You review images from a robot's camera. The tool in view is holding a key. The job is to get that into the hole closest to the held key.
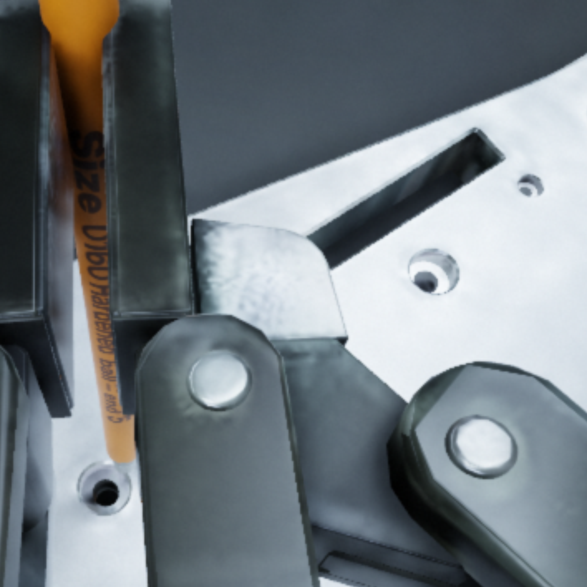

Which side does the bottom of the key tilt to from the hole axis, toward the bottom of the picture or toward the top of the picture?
down

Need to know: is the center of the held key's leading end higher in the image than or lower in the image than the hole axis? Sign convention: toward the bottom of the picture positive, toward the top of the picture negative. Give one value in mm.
-5

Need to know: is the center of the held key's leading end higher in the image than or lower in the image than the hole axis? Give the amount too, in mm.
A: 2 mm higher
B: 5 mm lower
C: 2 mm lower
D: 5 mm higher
D

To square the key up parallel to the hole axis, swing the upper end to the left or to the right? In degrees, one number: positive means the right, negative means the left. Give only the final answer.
1
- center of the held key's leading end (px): [125, 465]
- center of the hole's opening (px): [104, 487]
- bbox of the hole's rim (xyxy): [79, 462, 129, 513]
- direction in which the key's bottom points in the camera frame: [0.04, 0.47, 0.88]
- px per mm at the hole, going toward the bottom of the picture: 4.2
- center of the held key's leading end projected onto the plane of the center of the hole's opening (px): [125, 467]
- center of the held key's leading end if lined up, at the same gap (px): [103, 485]
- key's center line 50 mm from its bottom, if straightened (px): [117, 405]
